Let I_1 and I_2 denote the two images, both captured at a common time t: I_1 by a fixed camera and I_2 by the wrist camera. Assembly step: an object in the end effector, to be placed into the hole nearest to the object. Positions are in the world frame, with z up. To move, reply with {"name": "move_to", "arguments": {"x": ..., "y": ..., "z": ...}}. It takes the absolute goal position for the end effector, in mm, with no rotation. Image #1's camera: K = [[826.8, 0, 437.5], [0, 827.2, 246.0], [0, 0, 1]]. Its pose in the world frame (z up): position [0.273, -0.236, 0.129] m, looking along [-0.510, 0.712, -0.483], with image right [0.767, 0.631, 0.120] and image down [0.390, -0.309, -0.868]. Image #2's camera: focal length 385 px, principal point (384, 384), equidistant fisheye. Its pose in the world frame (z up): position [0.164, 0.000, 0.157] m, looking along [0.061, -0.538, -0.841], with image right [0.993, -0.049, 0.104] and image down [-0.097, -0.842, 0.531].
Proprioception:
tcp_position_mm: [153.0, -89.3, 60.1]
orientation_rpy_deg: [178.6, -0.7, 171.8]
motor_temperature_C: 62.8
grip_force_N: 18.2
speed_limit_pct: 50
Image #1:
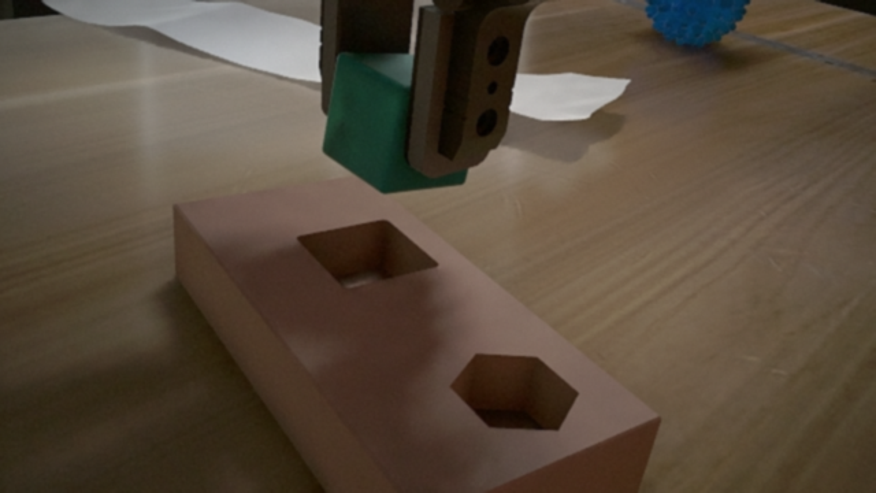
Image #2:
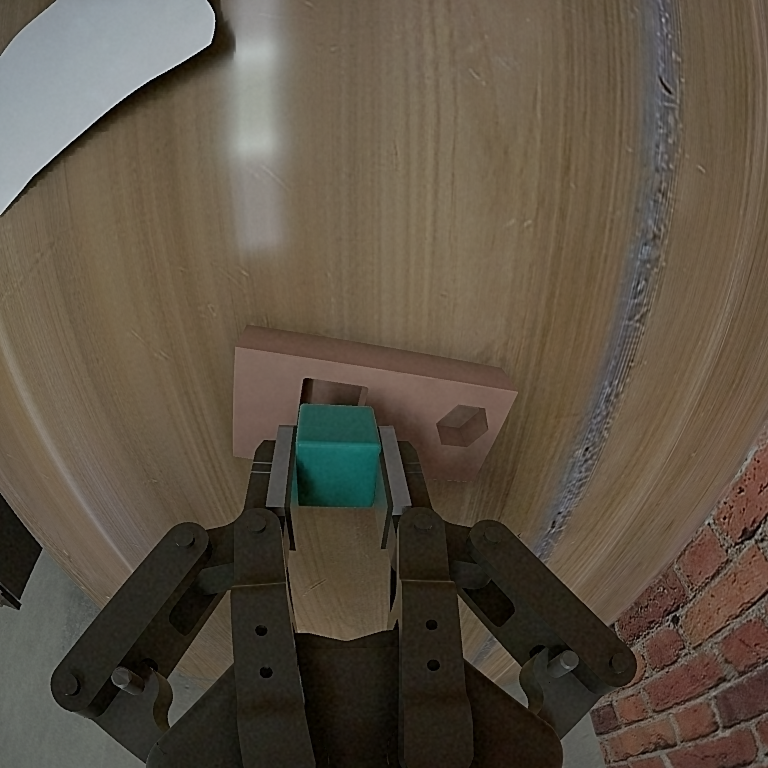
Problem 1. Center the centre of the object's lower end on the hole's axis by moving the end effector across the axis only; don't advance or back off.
{"name": "move_to", "arguments": {"x": 150.7, "y": -93.7, "z": 60.1}}

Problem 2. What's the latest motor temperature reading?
62.8 C

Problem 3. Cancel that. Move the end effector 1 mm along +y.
{"name": "move_to", "arguments": {"x": 153.0, "y": -88.3, "z": 60.1}}
